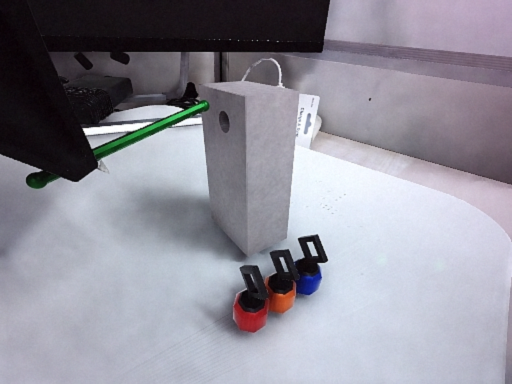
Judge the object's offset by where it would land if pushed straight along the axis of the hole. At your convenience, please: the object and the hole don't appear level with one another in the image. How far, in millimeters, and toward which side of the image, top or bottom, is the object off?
Toward the top, 9.5 mm
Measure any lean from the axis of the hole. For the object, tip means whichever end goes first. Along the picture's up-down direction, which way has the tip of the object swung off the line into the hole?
Upward
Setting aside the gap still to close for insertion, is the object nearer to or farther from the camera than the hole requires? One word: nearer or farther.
farther
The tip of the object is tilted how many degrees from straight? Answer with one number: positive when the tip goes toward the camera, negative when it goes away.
-13°
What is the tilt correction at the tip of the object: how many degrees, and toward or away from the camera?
13° toward the camera
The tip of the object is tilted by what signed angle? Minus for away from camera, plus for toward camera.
-13°
